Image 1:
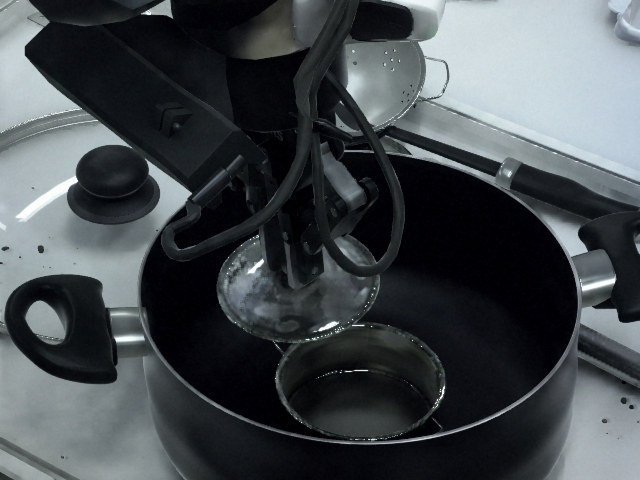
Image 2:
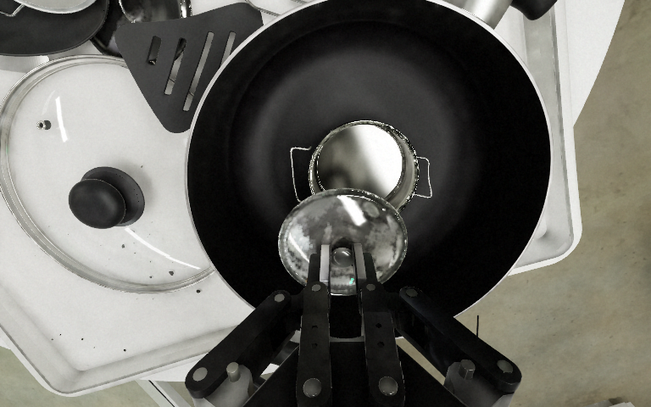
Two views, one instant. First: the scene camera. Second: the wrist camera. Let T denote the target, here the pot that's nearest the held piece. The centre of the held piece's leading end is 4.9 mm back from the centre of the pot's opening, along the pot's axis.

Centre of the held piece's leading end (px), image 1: x=298, y=283
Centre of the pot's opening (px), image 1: x=359, y=285
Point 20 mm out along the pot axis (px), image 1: x=360, y=257
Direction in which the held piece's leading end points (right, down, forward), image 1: [0.06, 0.72, 0.69]
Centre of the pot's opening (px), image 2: x=366, y=203
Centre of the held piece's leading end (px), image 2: x=342, y=245
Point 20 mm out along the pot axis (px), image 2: x=370, y=214
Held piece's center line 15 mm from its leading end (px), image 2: x=343, y=259
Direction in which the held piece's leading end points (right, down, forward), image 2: [0.00, -0.45, 0.89]
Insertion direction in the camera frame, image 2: [0.01, -0.35, 0.94]
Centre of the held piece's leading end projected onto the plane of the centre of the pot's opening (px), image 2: x=342, y=242
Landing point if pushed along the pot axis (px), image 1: x=298, y=290
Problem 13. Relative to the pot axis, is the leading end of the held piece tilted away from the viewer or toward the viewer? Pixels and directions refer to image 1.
Away
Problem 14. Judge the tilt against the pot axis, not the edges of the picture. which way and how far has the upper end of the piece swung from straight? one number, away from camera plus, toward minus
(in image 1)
-4°
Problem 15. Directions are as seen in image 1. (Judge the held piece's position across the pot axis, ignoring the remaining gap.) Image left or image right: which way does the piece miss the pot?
Image left
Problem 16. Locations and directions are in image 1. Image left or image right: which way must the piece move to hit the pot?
Image right
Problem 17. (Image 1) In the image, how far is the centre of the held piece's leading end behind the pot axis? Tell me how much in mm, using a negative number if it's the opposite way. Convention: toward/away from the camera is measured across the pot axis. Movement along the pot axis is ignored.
-5.6
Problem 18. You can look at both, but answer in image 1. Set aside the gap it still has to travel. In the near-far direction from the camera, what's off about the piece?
It's too near the camera.
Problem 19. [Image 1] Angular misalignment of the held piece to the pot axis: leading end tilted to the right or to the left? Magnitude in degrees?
Right, 4°
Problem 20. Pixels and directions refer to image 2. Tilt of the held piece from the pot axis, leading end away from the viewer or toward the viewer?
Toward
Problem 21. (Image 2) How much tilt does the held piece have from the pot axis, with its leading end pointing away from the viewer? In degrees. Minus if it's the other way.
-6
